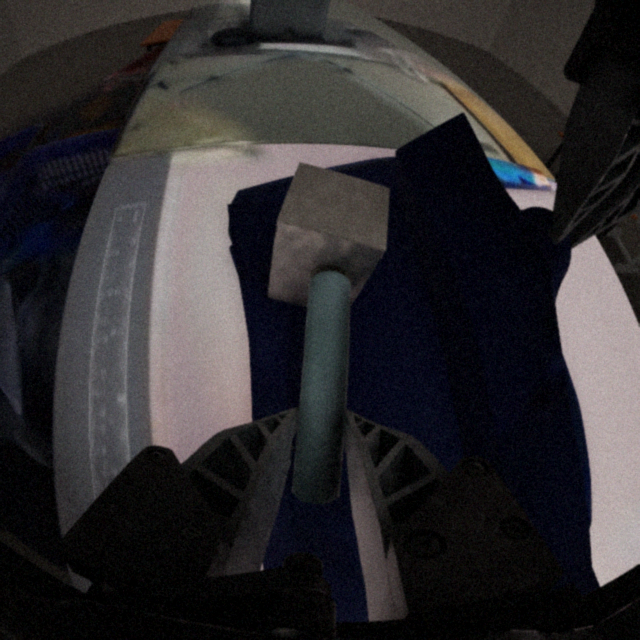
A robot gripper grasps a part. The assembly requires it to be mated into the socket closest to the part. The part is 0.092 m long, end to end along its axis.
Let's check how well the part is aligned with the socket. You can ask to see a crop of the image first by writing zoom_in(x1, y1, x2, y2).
zoom_in(210, 190, 410, 390)
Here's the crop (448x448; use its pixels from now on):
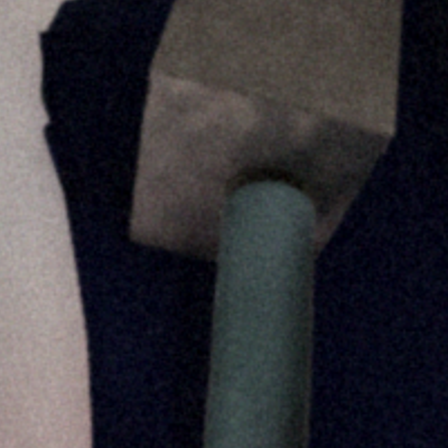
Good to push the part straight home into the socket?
Not yet. Swing the part's back end 7° left and 6° to the near side, pivoting on its leading end. Shift the part 2.2 mm to the far side. Then guide it straight in.
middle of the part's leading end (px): (269,194)
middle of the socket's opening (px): (270,195)
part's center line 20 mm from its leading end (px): (263,291)
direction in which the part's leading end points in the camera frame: [0.07, -0.94, 0.34]
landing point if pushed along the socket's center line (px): (270,189)
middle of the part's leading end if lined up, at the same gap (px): (269,201)
